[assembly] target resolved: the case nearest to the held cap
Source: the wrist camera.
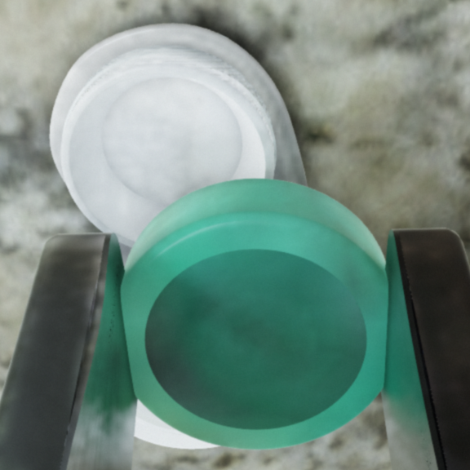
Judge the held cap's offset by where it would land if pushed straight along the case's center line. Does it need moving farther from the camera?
No.
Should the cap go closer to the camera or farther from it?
Closer
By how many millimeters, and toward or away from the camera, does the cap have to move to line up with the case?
7.1 mm toward the camera.
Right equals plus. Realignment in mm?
-12.0 mm
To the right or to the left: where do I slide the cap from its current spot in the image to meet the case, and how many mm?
To the left, 12.0 mm
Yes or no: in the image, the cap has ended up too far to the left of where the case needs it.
No
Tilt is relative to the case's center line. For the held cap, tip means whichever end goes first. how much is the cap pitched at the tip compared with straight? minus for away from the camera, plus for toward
-4°
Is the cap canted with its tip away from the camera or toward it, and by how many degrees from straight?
Tip away from the camera, 4°
